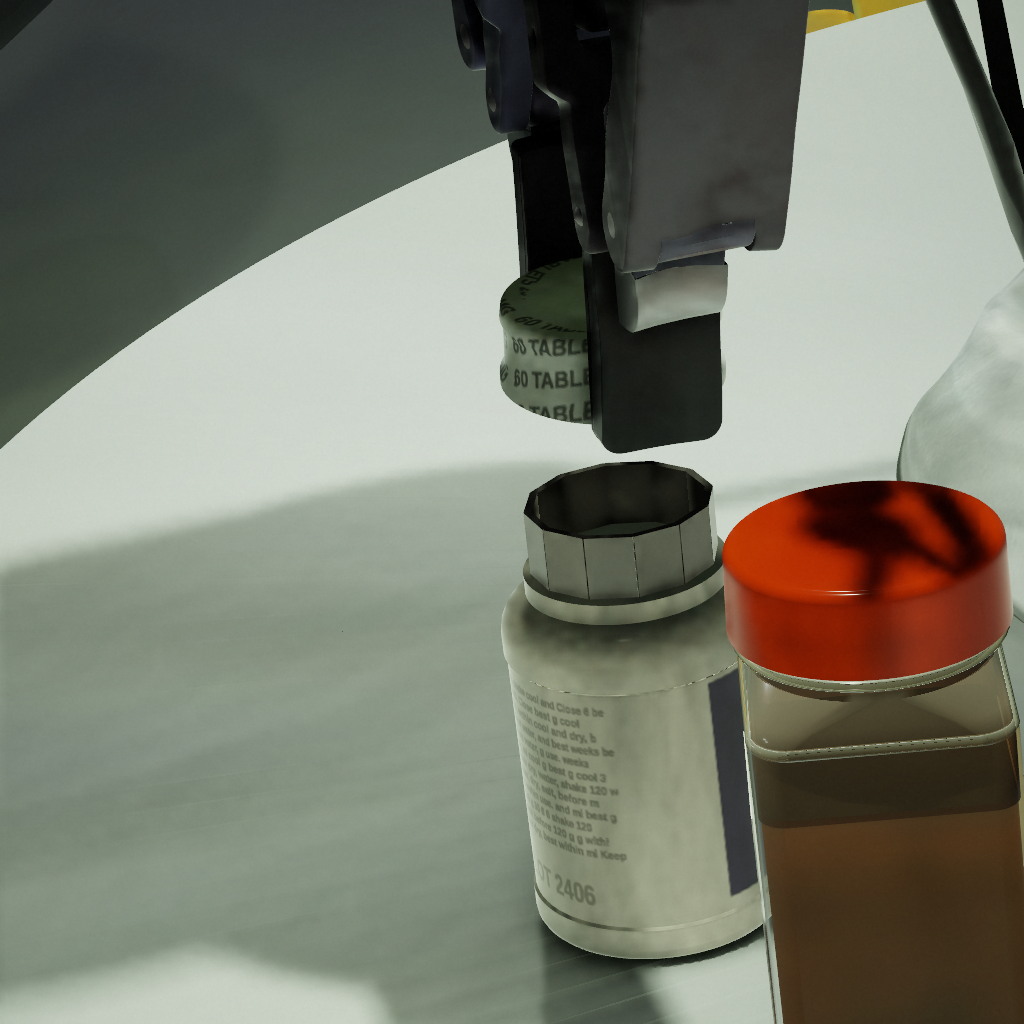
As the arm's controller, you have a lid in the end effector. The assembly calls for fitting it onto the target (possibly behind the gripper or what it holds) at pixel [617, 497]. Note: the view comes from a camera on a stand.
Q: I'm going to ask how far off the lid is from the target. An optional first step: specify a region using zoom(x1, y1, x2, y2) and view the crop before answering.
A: zoom(400, 270, 740, 610)
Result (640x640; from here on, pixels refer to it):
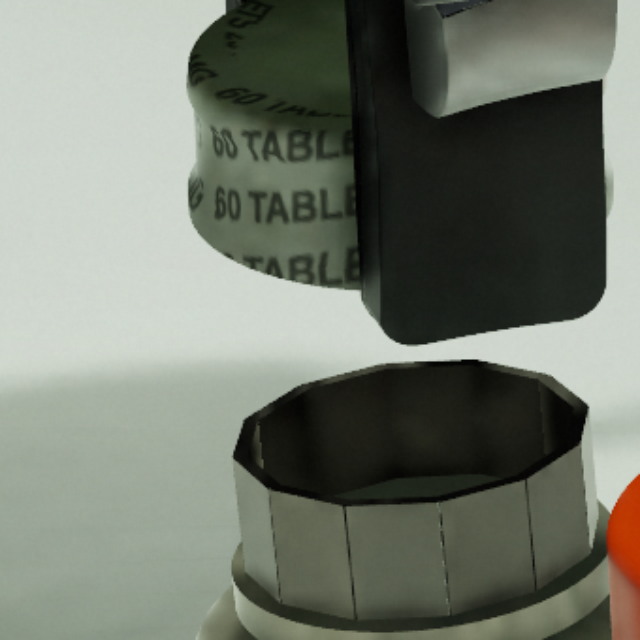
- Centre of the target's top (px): (410, 429)
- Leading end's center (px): (400, 198)
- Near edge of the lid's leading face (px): (410, 291)
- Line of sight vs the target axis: 66 degrees
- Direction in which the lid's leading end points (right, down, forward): [0.04, 0.89, 0.46]
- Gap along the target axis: 22 mm
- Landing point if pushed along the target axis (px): (426, 419)
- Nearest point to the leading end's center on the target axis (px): (384, 207)
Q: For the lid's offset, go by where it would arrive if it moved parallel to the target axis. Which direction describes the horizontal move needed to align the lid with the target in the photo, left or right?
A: Left
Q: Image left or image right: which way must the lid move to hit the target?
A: Image left
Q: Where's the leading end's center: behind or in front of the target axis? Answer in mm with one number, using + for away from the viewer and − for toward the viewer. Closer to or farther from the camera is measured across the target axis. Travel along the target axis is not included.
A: 2
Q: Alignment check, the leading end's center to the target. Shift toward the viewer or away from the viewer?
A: Toward
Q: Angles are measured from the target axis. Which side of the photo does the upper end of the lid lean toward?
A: The right.
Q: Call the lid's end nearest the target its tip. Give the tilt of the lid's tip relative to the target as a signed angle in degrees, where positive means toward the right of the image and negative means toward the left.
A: -4°
